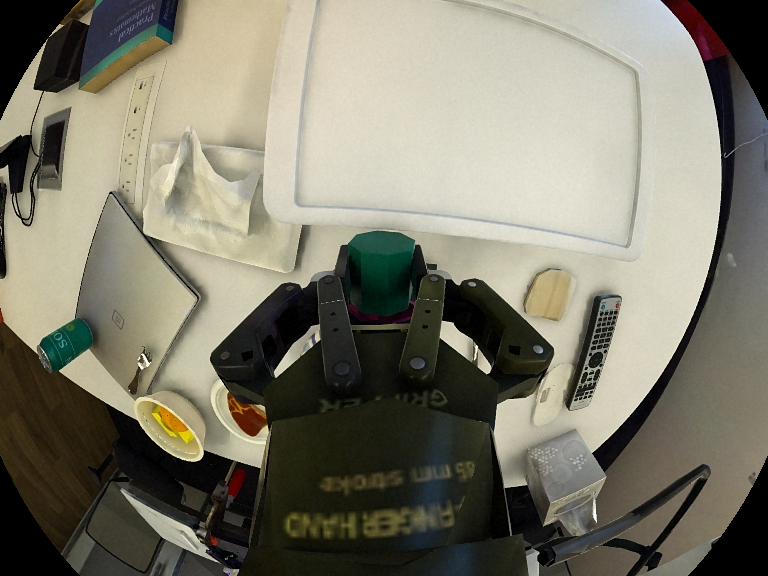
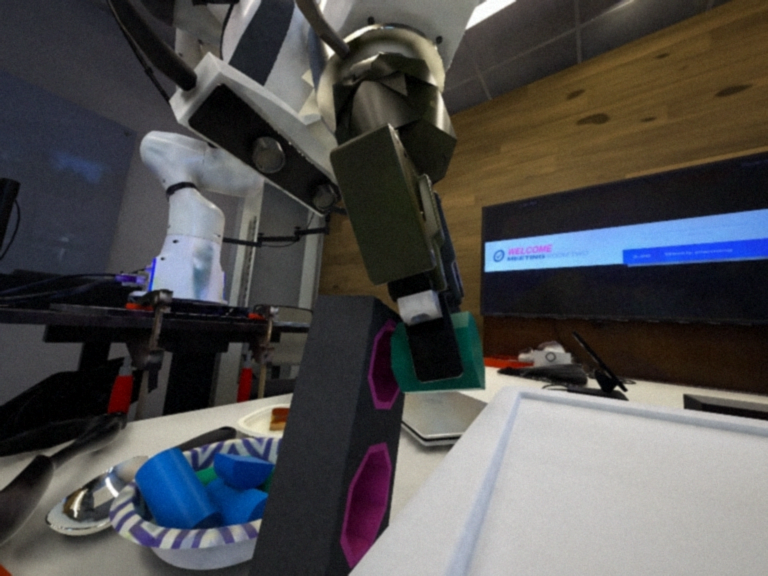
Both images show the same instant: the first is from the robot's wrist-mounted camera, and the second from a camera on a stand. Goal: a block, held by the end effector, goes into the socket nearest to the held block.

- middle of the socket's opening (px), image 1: (384,307)
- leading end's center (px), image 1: (381,298)
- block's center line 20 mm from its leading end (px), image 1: (381,271)
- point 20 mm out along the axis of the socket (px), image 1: (384,279)
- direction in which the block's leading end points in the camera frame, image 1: [-0.02, 0.86, 0.51]
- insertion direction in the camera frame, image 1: [-0.02, 0.95, 0.32]
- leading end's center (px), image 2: (404,357)
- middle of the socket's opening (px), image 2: (390,363)
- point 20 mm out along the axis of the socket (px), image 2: (424,368)
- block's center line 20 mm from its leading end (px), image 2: (439,354)
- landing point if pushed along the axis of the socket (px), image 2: (392,356)
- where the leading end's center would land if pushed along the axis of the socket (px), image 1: (381,309)
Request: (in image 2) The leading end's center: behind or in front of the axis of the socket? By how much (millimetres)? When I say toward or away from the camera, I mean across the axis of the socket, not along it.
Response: 1.6 mm behind
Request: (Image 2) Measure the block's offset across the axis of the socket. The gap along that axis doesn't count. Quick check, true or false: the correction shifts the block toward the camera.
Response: True
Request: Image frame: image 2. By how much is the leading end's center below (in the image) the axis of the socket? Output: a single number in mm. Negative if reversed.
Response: -4.1
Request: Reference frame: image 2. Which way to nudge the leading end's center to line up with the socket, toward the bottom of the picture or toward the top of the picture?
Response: down
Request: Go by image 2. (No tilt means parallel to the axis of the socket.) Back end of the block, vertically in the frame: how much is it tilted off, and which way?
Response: 11°, up
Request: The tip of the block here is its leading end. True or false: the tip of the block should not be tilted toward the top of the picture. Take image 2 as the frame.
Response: False
